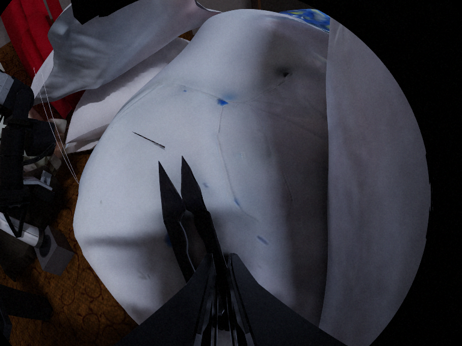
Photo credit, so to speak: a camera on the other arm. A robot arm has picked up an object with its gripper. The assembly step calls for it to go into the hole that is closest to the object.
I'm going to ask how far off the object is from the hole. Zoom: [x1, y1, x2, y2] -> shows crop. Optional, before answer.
[0, 190, 100, 290]
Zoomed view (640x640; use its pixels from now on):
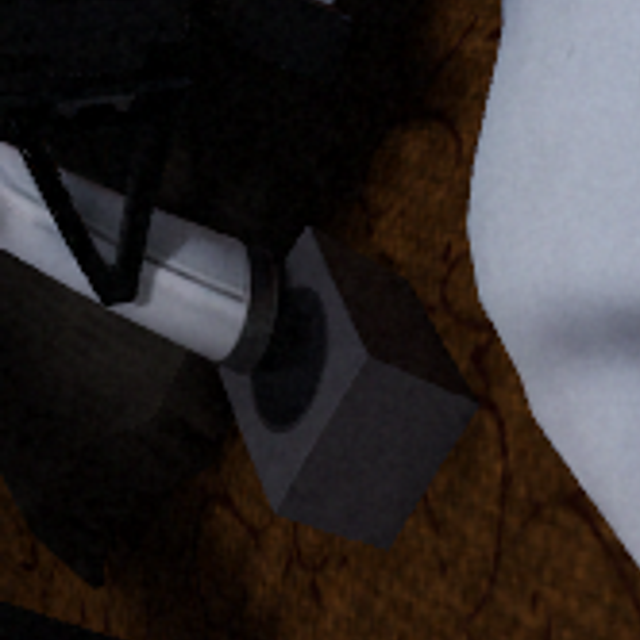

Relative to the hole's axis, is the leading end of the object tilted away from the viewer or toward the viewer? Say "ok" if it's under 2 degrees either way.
Toward

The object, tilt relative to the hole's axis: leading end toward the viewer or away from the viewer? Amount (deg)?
Toward, 3 degrees

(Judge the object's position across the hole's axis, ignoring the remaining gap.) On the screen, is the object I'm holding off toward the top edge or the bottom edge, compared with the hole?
top

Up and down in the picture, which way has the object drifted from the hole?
Up

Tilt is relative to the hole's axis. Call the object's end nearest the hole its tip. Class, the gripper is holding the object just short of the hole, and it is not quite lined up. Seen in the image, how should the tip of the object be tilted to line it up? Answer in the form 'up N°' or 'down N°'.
down 4°

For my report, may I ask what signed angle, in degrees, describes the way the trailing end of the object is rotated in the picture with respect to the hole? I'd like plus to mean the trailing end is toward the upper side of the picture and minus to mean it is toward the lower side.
-4°

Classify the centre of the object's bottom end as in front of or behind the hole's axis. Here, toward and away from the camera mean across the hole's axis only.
Behind

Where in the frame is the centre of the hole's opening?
[288, 358]

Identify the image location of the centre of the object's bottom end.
[250, 310]

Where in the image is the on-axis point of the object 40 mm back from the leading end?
[160, 271]

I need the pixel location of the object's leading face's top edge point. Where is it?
[265, 247]

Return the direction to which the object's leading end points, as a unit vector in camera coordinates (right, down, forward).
[0.17, 0.51, 0.85]

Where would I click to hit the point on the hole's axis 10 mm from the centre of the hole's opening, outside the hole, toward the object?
[266, 347]

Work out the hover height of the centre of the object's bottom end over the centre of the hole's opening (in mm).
5.1 mm

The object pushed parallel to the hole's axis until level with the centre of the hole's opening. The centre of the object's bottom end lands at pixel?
[260, 315]
